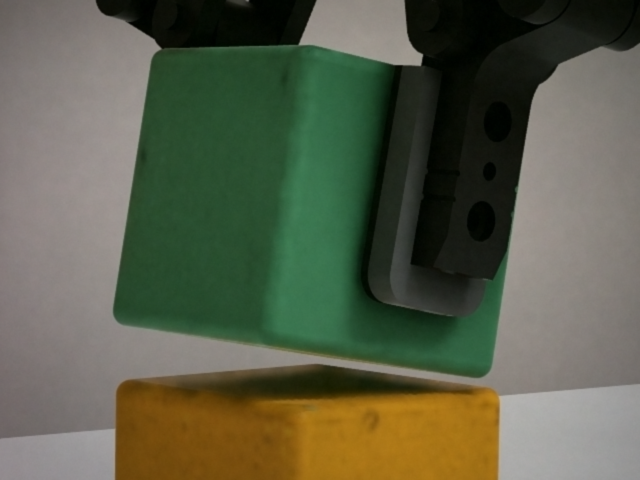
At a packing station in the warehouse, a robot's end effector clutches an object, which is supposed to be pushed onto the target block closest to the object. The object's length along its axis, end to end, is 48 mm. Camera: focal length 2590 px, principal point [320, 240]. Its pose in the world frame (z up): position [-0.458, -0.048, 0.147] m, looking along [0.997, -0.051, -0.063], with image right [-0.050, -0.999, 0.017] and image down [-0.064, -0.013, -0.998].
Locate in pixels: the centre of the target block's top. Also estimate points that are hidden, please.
[307, 383]

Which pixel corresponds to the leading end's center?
[298, 352]

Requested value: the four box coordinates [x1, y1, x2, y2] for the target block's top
[112, 361, 503, 408]

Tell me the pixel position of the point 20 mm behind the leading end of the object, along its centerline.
[315, 234]

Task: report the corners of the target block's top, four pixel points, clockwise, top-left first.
[112, 378], [317, 361], [503, 387], [296, 408]

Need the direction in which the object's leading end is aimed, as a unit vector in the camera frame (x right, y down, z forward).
[-0.15, 0.99, -0.05]

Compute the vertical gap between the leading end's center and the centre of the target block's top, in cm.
0.54

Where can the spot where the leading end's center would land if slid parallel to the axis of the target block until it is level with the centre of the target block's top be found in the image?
[297, 383]

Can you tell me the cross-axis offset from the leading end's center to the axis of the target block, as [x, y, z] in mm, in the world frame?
[1.3, -1.7, 0.0]

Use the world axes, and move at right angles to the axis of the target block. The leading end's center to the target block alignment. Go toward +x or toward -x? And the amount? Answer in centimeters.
0.13 cm +x

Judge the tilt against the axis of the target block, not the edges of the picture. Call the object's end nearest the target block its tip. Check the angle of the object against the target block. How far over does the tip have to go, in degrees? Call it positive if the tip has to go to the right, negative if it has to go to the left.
+8°

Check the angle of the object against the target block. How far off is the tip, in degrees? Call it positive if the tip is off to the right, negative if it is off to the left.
-8°

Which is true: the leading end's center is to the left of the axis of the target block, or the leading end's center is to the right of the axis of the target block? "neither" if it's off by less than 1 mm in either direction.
left

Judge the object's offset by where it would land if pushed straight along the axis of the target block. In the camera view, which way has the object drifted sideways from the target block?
To the left

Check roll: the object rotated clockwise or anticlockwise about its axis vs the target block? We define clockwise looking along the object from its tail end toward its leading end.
clockwise

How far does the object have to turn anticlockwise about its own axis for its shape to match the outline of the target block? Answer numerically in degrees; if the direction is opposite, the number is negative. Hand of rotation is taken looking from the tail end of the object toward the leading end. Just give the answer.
6

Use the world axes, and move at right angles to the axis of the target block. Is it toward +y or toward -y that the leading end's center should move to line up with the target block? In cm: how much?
0.17 cm -y

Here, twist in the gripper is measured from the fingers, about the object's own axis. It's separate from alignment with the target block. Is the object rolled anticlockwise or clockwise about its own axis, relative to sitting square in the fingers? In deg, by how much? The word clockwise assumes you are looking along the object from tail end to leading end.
7° clockwise

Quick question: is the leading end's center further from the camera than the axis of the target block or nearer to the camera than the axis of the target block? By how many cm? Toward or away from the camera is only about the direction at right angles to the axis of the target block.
0.14 cm nearer

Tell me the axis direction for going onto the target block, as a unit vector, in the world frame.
[0.00, 0.00, -1.00]

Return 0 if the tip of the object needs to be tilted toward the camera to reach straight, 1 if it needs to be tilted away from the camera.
1

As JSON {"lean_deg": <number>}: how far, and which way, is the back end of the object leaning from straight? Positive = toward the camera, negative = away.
{"lean_deg": -7}

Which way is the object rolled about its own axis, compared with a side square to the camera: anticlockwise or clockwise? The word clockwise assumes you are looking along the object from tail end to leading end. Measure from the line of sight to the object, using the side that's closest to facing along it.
anticlockwise
